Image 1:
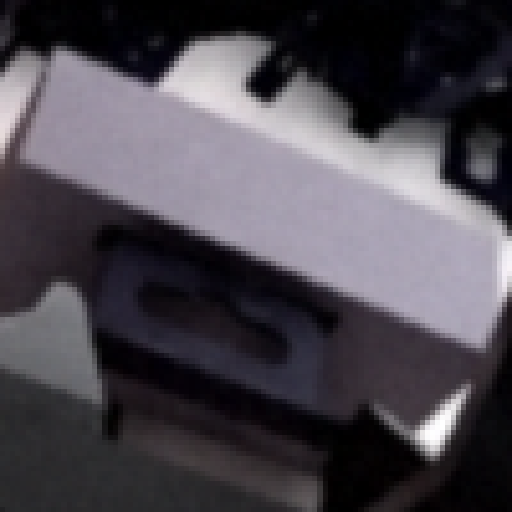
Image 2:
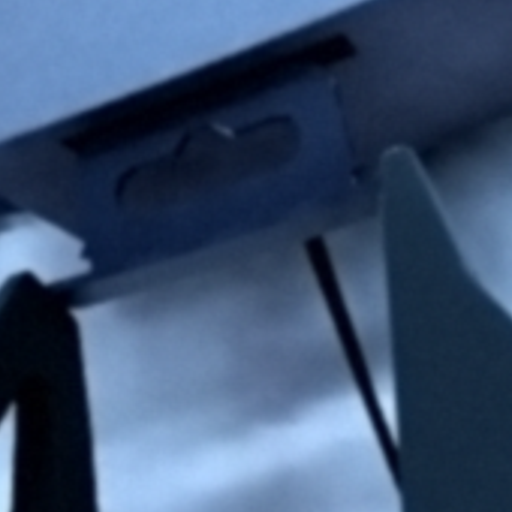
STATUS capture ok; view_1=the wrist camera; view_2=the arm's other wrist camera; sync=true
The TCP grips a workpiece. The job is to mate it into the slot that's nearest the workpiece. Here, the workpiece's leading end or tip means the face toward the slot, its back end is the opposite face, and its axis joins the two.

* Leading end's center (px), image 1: [219, 278]
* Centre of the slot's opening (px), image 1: [219, 281]
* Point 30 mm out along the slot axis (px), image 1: [196, 420]
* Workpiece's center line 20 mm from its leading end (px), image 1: [204, 367]
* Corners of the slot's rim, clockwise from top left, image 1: [106, 221], [343, 317], [324, 338], [92, 245]
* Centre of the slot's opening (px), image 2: [205, 100]
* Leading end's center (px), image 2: [196, 102]
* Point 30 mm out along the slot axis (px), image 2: [243, 289]
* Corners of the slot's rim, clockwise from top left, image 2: [59, 141], [343, 32], [358, 53], [82, 157]
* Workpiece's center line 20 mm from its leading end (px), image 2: [218, 226]
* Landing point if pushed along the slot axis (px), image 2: [194, 96]
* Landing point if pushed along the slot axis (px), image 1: [220, 273]
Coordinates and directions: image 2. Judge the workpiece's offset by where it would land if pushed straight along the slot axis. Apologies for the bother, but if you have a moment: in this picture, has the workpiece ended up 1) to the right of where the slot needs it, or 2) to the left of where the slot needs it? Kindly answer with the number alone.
2
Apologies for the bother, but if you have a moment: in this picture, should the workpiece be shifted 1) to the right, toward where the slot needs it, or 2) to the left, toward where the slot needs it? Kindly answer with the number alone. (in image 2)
1
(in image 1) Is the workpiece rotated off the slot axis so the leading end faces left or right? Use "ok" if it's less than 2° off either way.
ok
